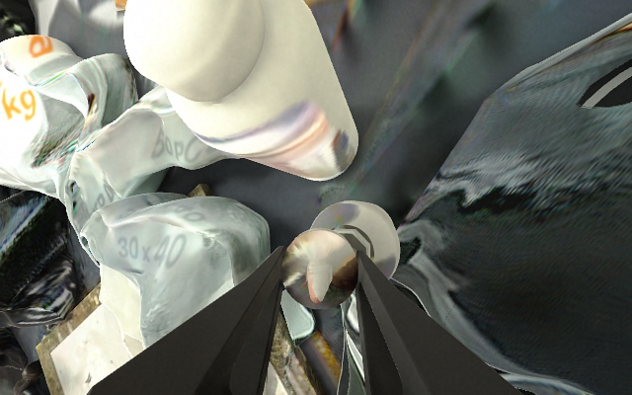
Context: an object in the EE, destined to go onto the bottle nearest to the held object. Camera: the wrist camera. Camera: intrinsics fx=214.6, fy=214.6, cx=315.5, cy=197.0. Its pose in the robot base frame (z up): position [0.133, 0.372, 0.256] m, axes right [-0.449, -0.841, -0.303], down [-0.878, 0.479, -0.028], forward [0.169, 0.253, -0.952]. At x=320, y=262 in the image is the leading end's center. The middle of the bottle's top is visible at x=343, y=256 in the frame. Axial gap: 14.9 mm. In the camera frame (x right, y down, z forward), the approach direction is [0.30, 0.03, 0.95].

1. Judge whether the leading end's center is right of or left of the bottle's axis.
Left
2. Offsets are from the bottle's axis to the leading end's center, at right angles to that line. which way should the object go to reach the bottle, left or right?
right
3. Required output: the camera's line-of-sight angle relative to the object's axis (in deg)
15.9 degrees
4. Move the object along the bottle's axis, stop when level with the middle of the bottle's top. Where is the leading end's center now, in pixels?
x=327, y=256
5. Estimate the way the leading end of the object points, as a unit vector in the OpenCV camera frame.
[0.05, 0.02, 1.00]
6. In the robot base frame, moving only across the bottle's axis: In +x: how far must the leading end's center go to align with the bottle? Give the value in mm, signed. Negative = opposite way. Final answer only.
-3.9
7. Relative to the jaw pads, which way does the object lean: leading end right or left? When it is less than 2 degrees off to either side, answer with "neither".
neither
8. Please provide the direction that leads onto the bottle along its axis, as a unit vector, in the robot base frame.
[0.00, 0.00, -1.00]
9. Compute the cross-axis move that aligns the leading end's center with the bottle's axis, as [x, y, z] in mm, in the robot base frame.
[-3.9, -8.8, 0.0]
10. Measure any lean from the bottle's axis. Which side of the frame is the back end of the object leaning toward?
Right
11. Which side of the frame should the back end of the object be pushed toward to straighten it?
Left
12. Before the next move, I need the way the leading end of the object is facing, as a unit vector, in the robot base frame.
[0.13, 0.22, -0.97]
